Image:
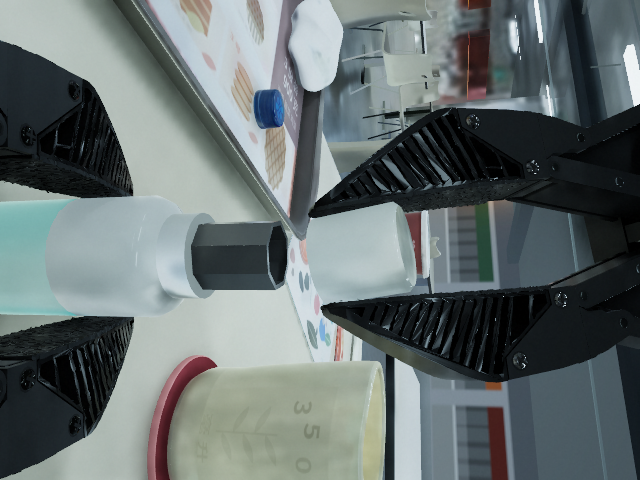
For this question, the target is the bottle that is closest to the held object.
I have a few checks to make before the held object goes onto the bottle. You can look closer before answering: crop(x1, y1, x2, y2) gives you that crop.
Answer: crop(230, 140, 460, 370)
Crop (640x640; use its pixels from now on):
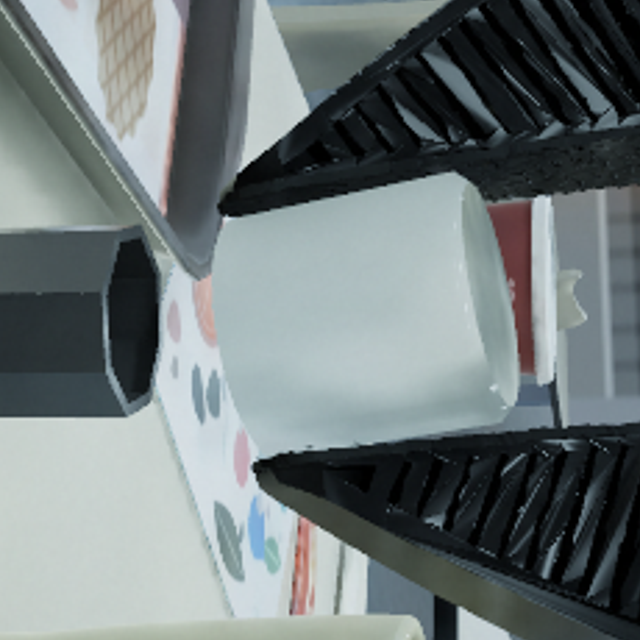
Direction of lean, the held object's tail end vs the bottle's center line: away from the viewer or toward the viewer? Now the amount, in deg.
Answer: 4.8 degrees toward
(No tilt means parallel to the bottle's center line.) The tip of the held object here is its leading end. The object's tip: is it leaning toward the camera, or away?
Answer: away
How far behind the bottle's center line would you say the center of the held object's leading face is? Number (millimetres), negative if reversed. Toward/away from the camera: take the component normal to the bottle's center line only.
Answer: 6.0
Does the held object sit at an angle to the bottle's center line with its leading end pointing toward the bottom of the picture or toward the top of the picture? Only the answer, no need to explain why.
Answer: Down
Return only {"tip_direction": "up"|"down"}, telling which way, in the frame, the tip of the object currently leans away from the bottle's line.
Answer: {"tip_direction": "down"}
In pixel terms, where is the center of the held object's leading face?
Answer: (258, 337)
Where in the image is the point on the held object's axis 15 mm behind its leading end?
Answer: (388, 313)
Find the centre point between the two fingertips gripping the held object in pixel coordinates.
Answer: (241, 331)
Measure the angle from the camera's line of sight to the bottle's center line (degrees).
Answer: 71.5
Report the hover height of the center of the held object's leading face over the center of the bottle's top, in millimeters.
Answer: 12.5
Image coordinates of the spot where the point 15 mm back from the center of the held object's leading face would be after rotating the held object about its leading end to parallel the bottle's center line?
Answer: (392, 336)
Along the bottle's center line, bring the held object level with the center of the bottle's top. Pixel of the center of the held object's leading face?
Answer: (151, 338)
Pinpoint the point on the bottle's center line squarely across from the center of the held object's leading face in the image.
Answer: (245, 318)
